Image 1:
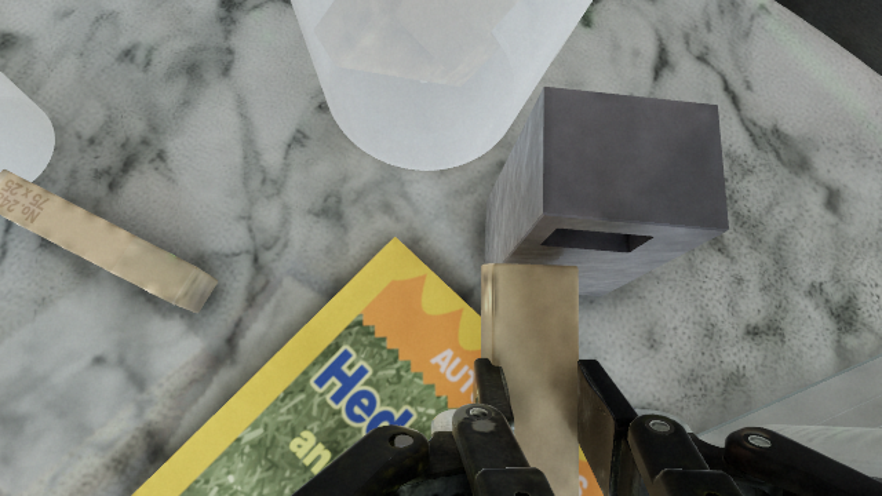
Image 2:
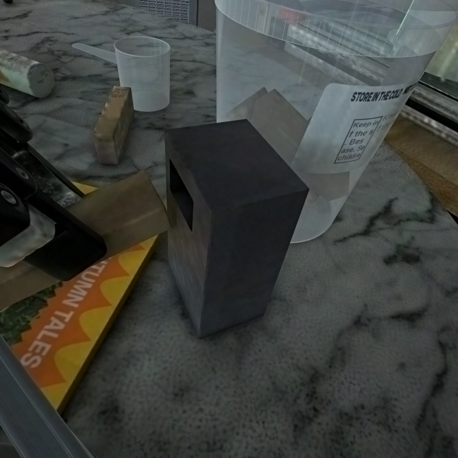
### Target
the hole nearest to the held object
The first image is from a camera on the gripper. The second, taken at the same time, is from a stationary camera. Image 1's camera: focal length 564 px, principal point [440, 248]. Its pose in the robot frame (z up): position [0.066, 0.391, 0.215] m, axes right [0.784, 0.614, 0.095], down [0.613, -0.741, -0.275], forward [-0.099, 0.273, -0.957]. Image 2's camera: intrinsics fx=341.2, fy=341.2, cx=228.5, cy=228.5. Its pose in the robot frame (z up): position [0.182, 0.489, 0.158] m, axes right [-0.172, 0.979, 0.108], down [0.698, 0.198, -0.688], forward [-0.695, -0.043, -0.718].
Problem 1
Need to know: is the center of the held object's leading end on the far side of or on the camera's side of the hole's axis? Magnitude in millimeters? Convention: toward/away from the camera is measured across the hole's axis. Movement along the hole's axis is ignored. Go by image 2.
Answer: 20.6 mm to the far side
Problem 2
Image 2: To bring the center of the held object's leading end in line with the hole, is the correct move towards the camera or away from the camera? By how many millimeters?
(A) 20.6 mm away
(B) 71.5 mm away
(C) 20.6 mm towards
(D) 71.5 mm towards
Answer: C
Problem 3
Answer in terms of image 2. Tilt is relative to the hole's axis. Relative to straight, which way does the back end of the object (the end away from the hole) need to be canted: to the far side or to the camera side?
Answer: Camera side
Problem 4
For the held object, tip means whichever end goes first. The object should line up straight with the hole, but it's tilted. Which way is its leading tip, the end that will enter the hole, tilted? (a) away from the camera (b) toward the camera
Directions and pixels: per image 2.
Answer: b
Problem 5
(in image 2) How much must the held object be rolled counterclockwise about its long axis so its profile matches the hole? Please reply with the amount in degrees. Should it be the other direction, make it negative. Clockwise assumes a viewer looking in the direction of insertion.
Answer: 4
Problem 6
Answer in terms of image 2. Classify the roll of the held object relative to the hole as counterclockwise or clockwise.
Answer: Clockwise
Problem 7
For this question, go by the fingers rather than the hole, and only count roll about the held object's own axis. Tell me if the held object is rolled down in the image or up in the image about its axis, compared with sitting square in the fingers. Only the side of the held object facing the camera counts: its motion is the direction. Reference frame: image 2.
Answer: Down
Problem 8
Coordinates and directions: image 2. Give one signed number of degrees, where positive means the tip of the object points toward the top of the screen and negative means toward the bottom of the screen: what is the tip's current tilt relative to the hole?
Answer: 12
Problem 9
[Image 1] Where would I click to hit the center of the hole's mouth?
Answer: [594, 241]
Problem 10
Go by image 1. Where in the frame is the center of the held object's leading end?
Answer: [528, 264]
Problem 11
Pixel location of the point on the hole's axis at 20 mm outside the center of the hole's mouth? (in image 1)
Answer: [596, 312]
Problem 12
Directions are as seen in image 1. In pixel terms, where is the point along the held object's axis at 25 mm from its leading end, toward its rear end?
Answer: [526, 349]
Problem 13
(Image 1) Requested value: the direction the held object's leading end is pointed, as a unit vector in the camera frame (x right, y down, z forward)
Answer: [0.02, -1.00, 0.05]
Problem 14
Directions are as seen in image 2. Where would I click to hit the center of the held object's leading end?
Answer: [158, 198]
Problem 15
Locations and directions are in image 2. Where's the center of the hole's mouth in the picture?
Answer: [180, 194]
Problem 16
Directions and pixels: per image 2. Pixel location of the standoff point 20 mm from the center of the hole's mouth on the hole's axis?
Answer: [129, 205]
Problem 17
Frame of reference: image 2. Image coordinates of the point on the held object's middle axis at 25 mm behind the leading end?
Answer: [104, 221]
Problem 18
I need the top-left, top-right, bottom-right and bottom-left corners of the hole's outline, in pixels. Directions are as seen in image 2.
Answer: [169, 157], [193, 201], [192, 233], [170, 189]
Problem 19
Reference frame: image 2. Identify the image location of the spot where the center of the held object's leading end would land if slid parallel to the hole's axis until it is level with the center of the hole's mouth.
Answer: [168, 196]
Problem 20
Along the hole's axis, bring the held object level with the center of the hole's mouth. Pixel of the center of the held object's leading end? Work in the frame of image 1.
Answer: [528, 249]
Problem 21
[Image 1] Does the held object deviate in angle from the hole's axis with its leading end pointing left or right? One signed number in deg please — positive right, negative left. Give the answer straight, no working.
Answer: 1
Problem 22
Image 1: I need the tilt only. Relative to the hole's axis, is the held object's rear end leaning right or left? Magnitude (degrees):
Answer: 1° left
